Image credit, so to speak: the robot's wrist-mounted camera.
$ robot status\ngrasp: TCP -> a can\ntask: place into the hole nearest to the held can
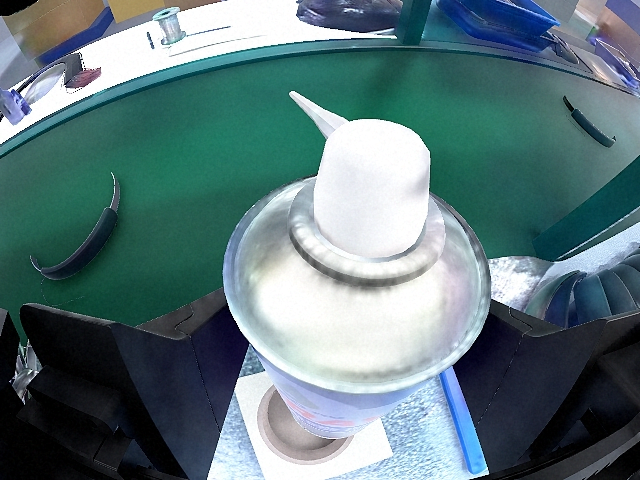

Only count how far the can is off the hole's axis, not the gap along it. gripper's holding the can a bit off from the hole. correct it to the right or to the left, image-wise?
to the left
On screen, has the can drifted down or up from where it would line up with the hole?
Up
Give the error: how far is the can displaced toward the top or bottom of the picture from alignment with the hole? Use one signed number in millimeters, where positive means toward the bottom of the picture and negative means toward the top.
-22.6 mm
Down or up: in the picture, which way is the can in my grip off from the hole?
up
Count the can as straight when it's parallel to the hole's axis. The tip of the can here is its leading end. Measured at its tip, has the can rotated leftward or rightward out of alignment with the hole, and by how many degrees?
Rightward, 2.0°
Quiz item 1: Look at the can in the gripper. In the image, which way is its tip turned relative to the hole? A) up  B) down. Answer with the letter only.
B
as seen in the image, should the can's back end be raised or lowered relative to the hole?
it should be lowered.
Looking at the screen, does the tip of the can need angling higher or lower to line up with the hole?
Higher
